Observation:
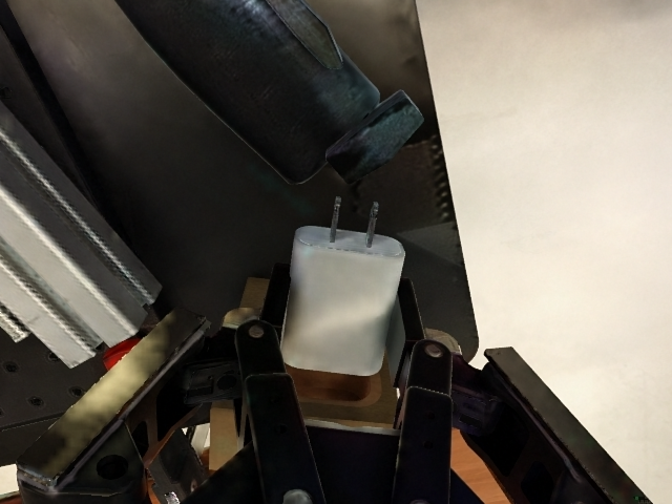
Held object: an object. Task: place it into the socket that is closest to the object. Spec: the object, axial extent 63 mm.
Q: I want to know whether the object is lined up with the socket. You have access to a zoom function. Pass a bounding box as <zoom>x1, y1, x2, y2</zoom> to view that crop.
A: <zoom>210, 150, 530, 470</zoom>
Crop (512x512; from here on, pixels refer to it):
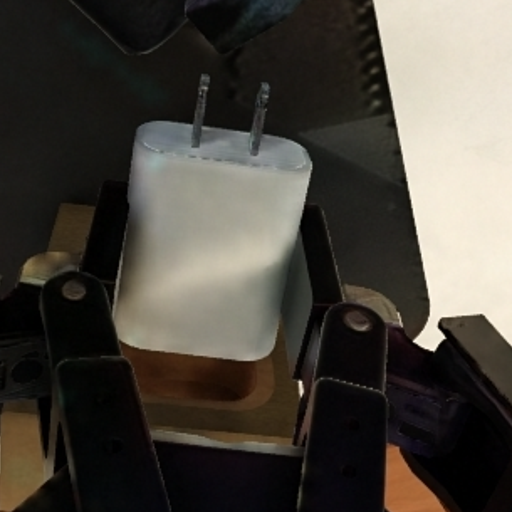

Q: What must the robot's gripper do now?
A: Tilt the object's tail end 7° toward the viewer, pivoting on its leading end. Move the object 2.2 mm to the left and 4.0 mm away from the viewer. Then push it straight in.
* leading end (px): (192, 328)
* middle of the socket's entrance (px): (178, 362)
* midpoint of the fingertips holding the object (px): (206, 220)
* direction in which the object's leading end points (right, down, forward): [-0.15, 0.92, 0.36]
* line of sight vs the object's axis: 58°
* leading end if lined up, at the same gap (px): (184, 317)
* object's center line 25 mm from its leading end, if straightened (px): (206, 241)
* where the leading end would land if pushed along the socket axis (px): (185, 374)
